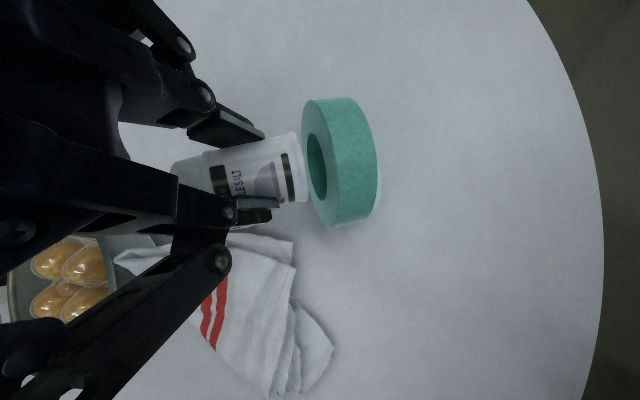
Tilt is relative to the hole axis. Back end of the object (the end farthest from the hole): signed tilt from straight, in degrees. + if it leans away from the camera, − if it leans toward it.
2°

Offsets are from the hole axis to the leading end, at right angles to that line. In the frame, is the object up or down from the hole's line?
It's up from the line in the frame.
